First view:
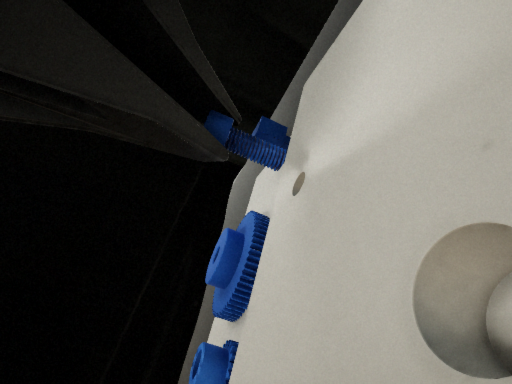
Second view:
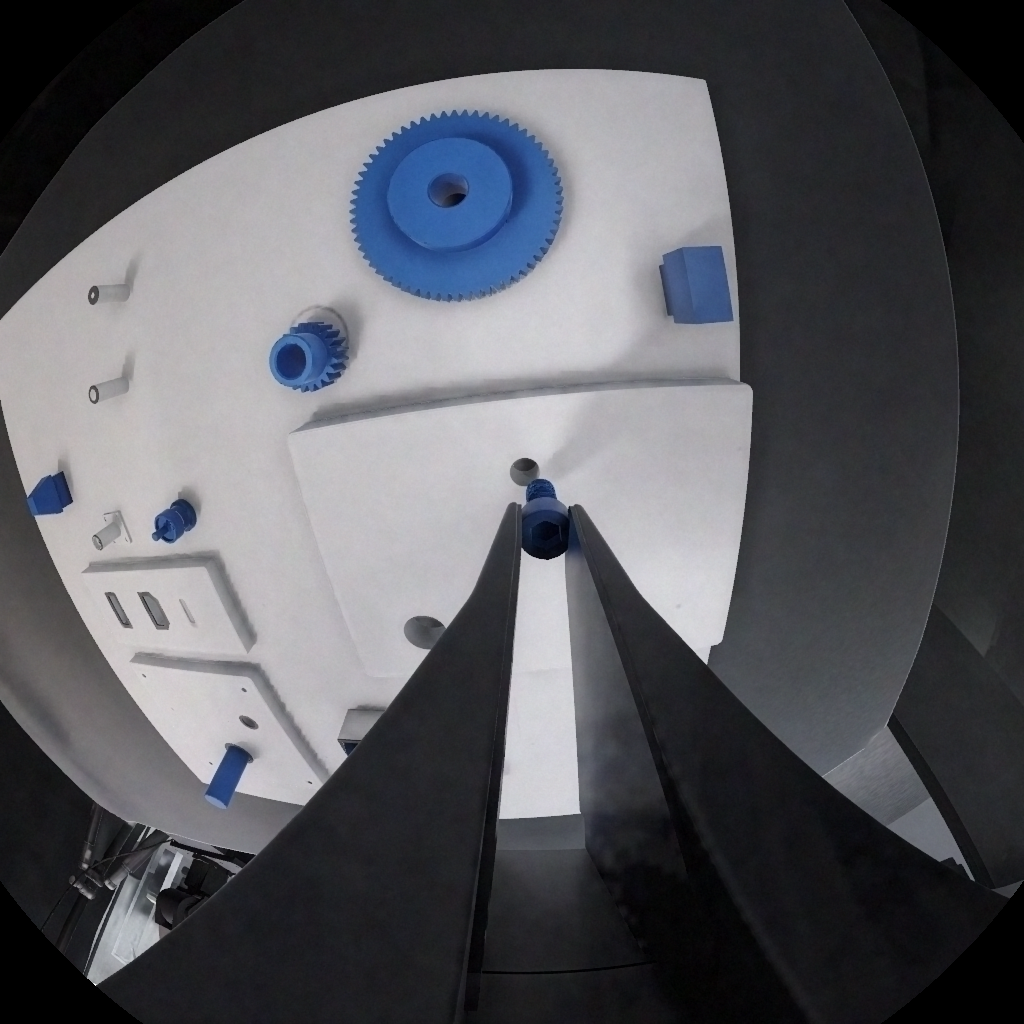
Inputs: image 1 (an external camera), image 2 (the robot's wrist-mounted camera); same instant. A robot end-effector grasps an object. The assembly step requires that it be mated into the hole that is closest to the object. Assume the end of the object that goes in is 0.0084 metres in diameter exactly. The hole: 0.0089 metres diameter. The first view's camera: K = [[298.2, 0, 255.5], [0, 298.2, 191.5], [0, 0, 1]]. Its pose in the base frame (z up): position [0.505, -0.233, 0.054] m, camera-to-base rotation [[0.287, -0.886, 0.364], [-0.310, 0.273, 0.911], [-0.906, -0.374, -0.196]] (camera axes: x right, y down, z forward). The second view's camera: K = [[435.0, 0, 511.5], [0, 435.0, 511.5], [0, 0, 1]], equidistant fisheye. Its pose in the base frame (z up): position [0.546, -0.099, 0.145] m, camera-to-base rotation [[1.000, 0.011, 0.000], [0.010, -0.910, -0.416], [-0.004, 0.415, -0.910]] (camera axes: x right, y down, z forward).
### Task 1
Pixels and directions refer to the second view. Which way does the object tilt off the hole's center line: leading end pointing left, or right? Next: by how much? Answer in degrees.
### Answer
Right, 1°

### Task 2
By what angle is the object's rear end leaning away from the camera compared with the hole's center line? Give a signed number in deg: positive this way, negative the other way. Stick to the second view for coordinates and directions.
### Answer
-1

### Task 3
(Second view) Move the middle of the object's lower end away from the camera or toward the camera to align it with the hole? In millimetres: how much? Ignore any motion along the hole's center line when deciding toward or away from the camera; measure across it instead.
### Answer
Toward, 3.1 mm

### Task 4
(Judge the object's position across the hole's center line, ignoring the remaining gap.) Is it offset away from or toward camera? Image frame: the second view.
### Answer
Away

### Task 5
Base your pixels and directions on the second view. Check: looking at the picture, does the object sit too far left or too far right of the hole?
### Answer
Too far right

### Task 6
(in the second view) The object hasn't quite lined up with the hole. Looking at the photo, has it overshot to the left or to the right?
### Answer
It has overshot to the right.
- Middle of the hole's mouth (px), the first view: [298, 183]
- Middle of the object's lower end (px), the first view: [281, 160]
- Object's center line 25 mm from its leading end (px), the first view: [212, 132]
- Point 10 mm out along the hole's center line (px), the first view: [272, 172]
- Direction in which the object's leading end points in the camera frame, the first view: [0.92, 0.35, 0.19]
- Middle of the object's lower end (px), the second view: [540, 491]
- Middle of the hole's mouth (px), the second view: [524, 472]
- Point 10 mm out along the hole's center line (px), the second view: [525, 484]
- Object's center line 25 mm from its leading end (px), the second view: [544, 529]
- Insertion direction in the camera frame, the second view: [0.00, -0.42, 0.91]
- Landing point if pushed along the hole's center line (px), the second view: [538, 480]
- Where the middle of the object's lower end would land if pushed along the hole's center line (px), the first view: [304, 170]
